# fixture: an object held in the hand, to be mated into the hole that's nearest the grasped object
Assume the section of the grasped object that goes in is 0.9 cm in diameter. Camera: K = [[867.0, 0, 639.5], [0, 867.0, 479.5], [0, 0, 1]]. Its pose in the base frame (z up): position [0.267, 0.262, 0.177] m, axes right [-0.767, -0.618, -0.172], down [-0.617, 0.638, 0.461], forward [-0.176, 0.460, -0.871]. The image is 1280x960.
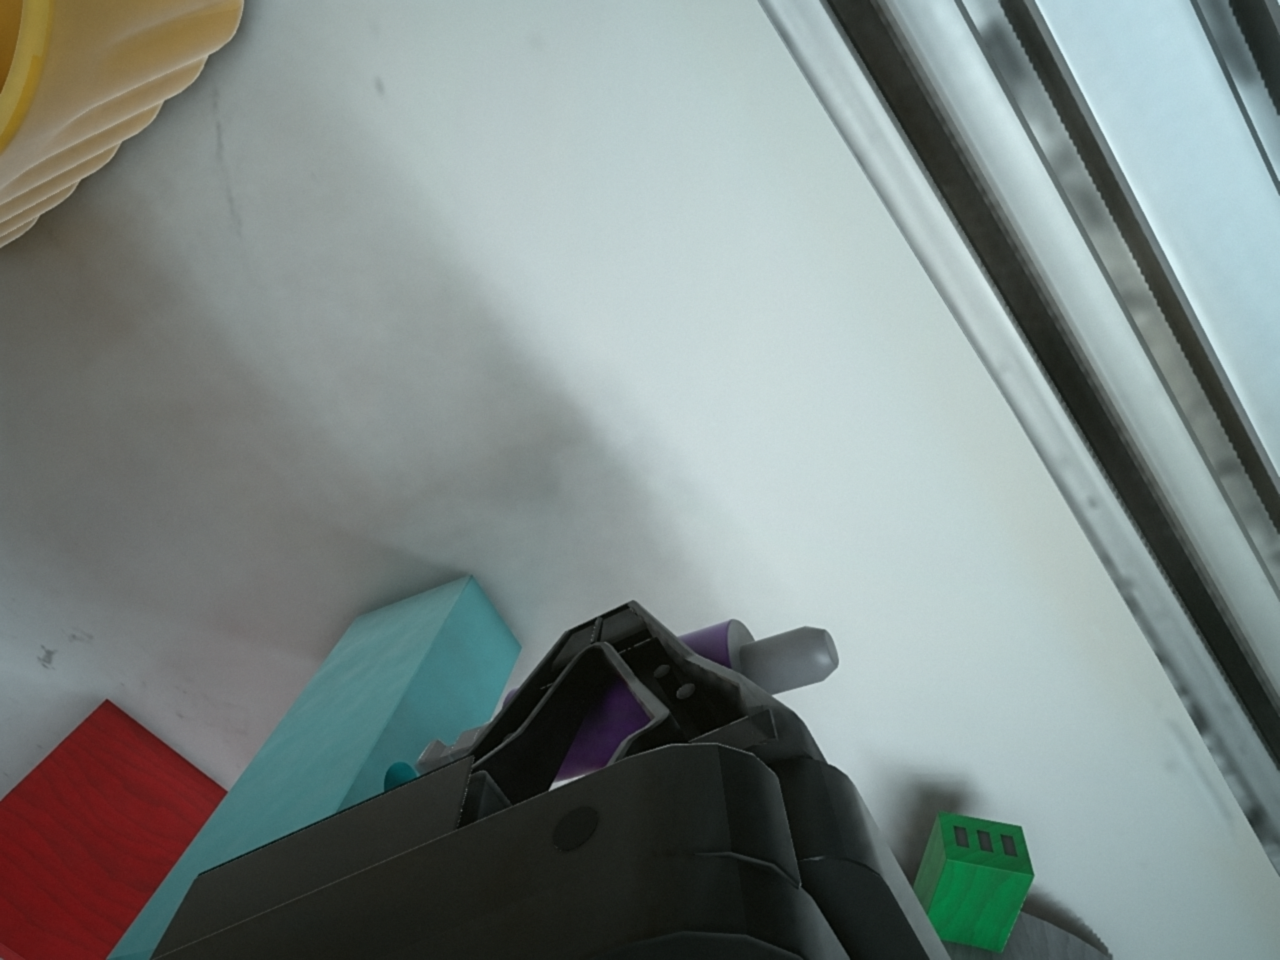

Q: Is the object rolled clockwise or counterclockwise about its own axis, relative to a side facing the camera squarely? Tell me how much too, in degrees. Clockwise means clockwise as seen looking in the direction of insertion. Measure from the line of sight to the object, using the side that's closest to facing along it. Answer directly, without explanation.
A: counterclockwise, 31 degrees
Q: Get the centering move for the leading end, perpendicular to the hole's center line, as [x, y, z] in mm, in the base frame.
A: [-5.9, 2.6, -3.6]
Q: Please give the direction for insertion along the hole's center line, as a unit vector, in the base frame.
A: [0.40, 0.92, 0.00]
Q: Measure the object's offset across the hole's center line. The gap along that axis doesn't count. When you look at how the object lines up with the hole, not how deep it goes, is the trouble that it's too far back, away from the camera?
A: No
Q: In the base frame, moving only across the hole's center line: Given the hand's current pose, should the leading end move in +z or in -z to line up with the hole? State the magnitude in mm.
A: -z, 4 mm
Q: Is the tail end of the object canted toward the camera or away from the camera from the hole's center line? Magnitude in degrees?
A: 0 degrees
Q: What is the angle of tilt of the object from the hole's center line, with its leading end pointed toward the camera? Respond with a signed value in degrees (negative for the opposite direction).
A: 0
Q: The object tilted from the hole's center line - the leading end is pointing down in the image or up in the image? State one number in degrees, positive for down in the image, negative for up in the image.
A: 0
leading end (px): [421, 767]
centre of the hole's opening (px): [402, 788]
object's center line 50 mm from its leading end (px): [649, 701]
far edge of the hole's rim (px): [419, 783]
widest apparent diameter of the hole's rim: 55 px
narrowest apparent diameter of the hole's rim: 36 px
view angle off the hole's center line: 50 degrees
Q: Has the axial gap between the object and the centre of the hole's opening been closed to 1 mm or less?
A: no
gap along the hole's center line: 11 mm
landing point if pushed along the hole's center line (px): [376, 779]
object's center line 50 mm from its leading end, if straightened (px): [650, 702]
